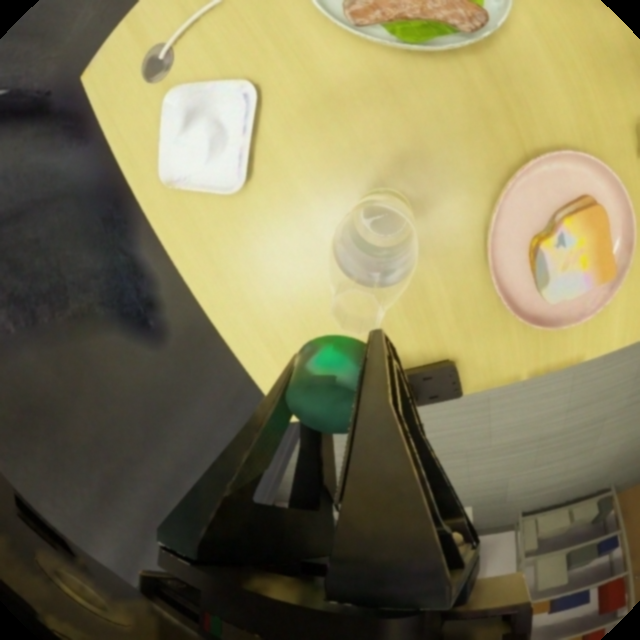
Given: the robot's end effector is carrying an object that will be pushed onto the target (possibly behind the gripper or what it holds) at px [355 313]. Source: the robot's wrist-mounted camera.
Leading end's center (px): (339, 369)
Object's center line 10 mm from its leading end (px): (335, 391)
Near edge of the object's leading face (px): (350, 336)
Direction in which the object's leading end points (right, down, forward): [0.18, -0.60, 0.78]
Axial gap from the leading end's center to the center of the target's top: 35 mm
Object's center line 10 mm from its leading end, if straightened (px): (333, 389)
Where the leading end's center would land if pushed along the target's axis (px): (355, 318)

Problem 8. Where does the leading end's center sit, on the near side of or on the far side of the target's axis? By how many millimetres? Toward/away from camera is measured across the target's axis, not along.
Far side, 2 mm

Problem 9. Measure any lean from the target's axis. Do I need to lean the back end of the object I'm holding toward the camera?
Yes.

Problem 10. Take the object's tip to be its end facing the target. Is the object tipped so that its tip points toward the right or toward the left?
Its tip points toward the left.
